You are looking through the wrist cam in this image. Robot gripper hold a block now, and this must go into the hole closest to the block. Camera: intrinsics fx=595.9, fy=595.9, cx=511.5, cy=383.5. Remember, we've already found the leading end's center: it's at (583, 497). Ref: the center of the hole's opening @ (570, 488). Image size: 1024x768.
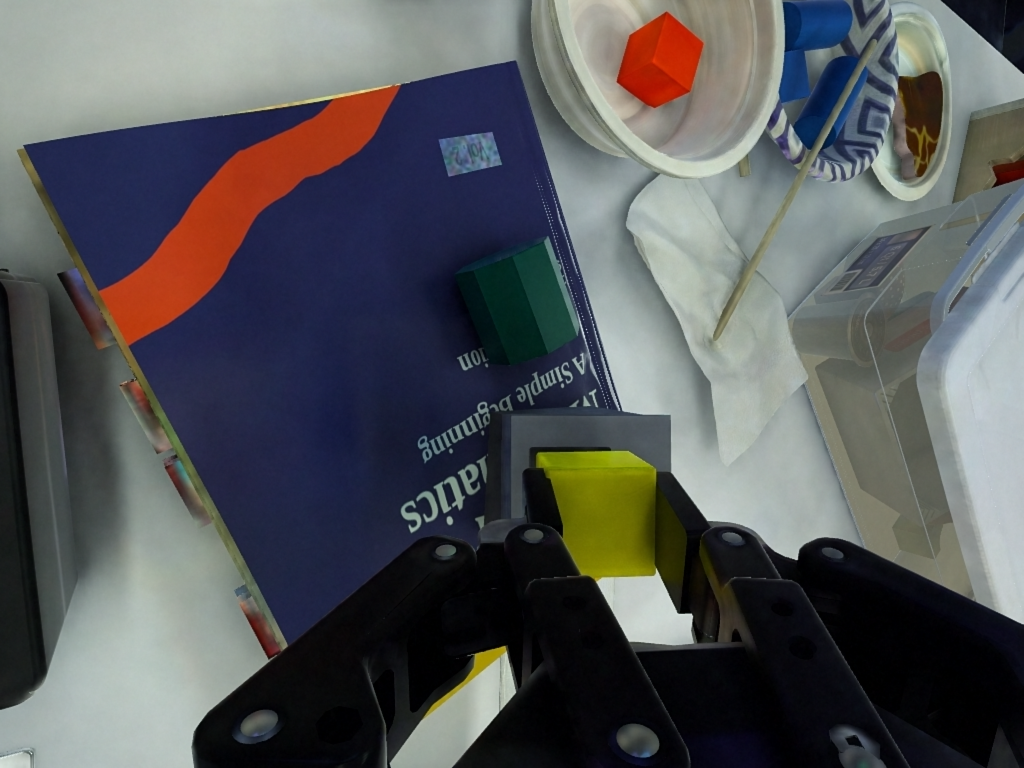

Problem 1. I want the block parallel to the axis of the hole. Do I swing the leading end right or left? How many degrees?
4° left
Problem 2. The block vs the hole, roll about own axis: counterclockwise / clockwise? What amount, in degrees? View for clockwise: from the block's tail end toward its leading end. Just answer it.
1° counterclockwise
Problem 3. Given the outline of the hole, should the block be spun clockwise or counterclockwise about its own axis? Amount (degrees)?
1° clockwise
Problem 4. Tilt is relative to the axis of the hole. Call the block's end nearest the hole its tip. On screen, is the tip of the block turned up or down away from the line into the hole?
up
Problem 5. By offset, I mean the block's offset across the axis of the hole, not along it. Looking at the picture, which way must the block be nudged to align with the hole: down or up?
Down
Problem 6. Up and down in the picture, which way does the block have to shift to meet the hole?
Down
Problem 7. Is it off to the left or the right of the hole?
left
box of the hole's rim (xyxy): [529, 446, 611, 531]
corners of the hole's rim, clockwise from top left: (529, 446), (610, 446), (611, 529), (529, 531)
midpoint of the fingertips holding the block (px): (594, 500)
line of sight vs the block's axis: 16°
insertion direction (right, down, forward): [-0.12, 0.05, 0.99]
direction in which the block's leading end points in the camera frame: [-0.05, -0.04, 1.00]
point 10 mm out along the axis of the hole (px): (576, 492)
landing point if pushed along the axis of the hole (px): (562, 485)
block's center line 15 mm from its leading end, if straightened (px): (595, 505)
